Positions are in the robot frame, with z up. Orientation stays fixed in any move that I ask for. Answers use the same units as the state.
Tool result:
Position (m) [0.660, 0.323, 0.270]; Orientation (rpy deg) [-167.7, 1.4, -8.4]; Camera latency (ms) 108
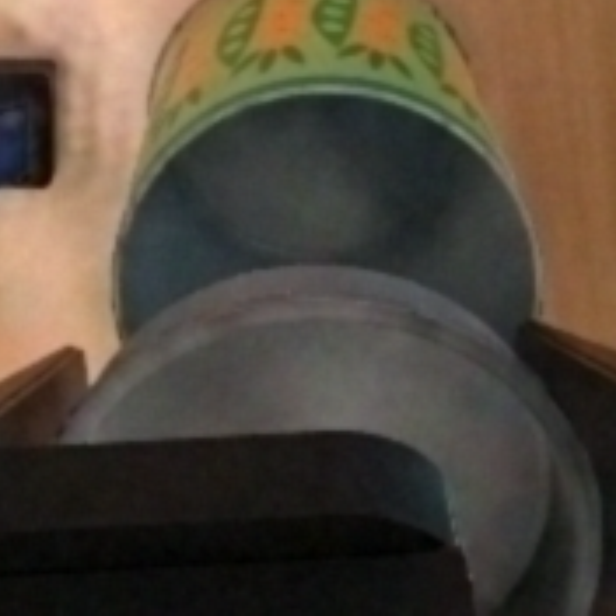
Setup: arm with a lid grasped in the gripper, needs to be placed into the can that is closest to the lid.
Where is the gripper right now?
[0.660, 0.323, 0.270]

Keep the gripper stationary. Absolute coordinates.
[0.660, 0.323, 0.270]

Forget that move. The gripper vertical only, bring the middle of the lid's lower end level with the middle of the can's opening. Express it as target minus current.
[0.000, 0.000, -0.025]
